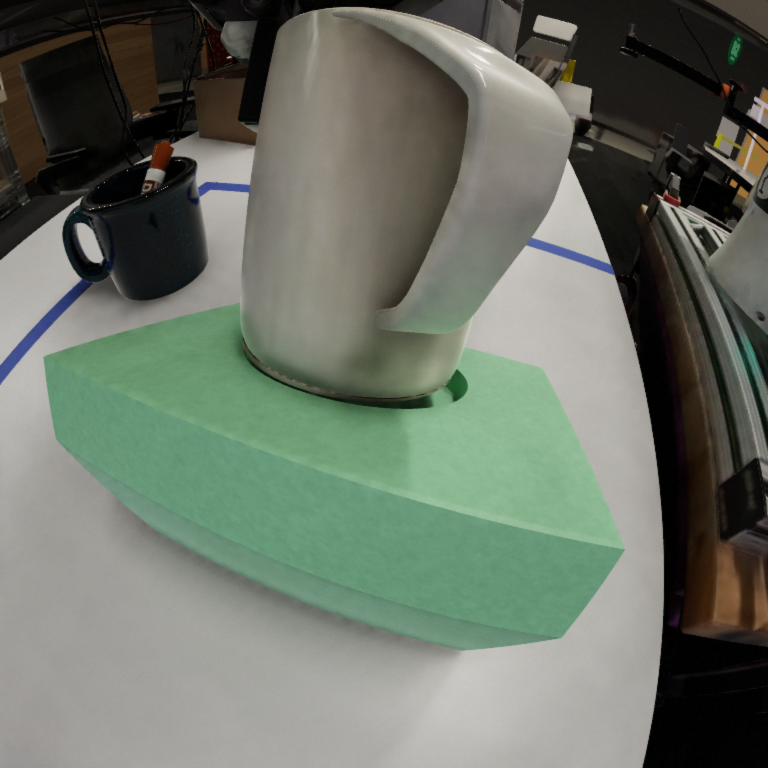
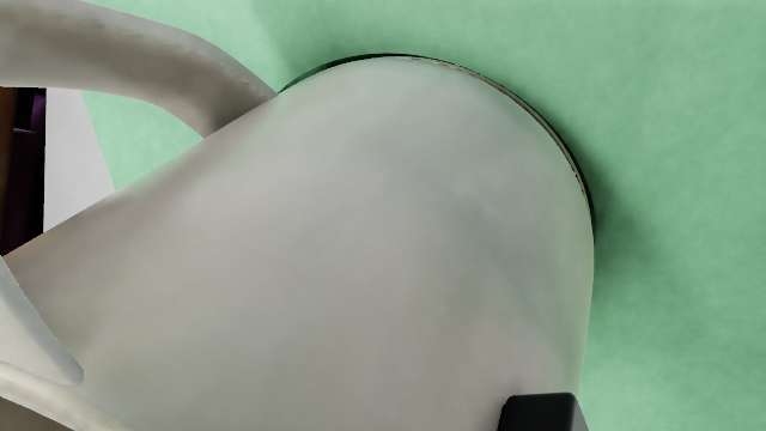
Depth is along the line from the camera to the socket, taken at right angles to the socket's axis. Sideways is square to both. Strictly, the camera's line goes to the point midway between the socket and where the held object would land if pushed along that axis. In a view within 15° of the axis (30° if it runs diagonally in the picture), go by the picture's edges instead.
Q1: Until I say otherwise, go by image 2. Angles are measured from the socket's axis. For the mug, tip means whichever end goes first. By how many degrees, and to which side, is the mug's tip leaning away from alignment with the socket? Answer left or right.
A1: 4 degrees, right
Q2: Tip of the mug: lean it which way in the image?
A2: Left
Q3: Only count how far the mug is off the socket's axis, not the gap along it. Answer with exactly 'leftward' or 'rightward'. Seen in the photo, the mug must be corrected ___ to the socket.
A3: leftward
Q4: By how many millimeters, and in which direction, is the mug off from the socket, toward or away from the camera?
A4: 4.4 mm toward the camera
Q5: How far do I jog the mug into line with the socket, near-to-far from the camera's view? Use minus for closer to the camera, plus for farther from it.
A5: +4.4 mm
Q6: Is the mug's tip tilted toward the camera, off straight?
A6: No.
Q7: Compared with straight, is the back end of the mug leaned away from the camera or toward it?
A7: Toward the camera
